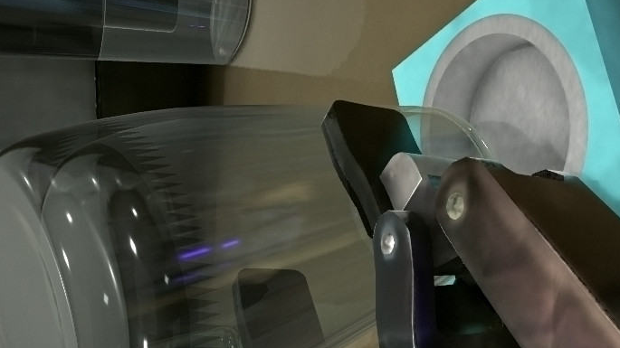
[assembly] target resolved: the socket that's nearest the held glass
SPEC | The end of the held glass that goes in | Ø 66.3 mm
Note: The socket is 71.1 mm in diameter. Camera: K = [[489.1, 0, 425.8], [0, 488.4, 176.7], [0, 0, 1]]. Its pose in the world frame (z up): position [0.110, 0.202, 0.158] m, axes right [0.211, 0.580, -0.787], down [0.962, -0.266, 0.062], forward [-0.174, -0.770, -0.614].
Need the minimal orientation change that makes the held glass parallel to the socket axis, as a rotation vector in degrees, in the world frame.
[14, -9, 0]
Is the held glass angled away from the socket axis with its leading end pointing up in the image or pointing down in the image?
Up
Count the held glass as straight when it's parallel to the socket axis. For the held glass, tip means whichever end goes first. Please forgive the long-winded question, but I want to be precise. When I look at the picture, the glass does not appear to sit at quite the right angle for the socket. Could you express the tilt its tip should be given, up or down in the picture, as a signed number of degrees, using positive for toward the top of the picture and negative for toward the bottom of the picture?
-5°
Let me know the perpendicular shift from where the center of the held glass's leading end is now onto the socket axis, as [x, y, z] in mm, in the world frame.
[-15.8, 22.7, 0.0]
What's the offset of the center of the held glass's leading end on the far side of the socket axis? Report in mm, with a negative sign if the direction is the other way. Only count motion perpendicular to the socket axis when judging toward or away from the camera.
17.9
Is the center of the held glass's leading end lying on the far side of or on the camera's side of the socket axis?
Far side
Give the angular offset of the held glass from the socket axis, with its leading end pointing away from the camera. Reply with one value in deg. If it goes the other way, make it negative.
16
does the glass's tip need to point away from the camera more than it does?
no
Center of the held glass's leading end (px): (429, 191)
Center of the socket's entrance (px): (488, 131)
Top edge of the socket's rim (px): (483, 35)
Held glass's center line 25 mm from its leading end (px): (387, 202)
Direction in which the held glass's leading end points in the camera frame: [0.58, -0.14, 0.80]
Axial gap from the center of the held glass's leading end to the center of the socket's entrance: 15.5 mm
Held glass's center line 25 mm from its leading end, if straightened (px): (374, 196)
